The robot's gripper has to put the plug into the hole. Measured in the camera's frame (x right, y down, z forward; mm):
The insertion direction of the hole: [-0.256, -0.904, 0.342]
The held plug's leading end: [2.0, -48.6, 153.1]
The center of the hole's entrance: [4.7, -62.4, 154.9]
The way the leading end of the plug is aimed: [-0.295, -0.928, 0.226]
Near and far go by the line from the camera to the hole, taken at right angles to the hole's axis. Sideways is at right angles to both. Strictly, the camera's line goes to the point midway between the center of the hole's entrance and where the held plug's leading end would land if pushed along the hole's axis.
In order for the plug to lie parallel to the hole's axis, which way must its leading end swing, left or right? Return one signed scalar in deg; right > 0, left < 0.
1
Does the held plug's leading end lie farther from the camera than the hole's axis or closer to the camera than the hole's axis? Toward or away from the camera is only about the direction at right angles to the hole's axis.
farther
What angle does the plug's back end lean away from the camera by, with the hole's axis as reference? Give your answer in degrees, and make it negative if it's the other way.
7
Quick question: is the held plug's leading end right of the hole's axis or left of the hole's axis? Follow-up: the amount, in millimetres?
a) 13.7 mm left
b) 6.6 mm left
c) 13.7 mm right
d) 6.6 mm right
b
